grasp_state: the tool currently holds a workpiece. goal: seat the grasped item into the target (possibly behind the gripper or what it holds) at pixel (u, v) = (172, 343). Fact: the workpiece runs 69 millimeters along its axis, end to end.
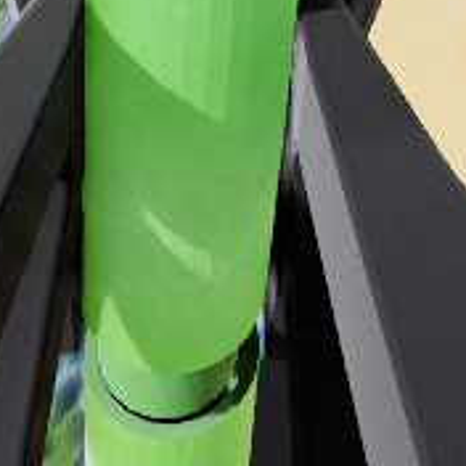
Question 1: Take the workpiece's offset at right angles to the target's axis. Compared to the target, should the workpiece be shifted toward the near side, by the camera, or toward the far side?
Toward the far side, 2 mm.
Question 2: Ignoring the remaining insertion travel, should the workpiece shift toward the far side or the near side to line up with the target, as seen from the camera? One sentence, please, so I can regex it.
It should shift toward the far side.
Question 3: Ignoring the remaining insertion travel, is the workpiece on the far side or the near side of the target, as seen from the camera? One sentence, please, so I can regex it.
It is on the near side.
